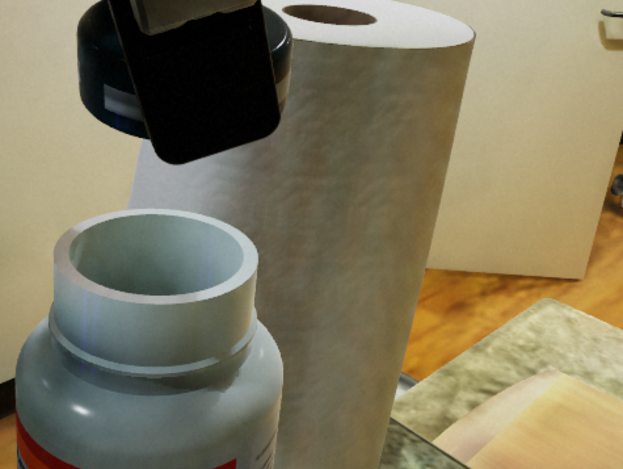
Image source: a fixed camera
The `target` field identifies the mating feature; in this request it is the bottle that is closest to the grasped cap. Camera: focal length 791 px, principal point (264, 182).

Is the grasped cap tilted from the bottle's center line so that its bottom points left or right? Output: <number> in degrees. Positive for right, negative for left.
1

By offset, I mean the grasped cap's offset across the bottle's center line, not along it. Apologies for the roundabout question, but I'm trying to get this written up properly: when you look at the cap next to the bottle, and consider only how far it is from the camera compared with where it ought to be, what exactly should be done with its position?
Move it closer to the camera

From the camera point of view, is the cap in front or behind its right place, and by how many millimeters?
Behind, 18.0 mm

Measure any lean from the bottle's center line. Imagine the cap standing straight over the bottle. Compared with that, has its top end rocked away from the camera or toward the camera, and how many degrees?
Toward the camera, 11 degrees.

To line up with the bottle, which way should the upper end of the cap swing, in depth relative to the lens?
Away from the lens
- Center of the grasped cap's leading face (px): (184, 92)
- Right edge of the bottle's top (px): (258, 254)
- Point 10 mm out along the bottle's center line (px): (159, 199)
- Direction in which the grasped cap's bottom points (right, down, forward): [-0.09, 0.83, 0.55]
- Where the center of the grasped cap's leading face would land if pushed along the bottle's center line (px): (178, 209)
